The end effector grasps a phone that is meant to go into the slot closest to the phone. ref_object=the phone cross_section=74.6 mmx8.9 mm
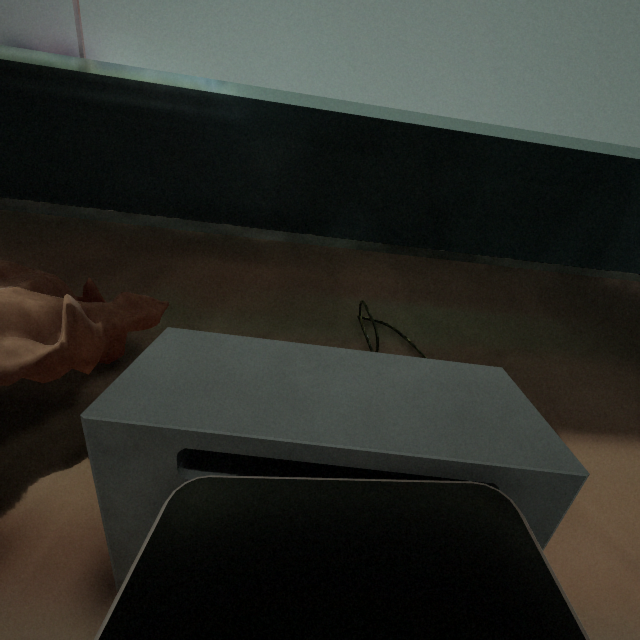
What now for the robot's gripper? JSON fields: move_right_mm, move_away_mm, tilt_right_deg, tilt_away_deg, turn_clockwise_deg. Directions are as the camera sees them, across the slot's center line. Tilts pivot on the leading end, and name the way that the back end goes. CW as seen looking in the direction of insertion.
{"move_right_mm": -0.1, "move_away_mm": 0.0, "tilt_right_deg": 1, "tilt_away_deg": 1, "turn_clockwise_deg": 8}
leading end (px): (338, 487)
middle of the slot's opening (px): (338, 481)
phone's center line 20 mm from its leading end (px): (339, 581)
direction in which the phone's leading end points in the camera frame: [0.04, -0.40, 0.92]
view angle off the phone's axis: 49 degrees
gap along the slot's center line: 1.5 mm
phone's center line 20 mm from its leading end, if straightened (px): (340, 582)
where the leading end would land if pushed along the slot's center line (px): (338, 481)
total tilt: 1 degree
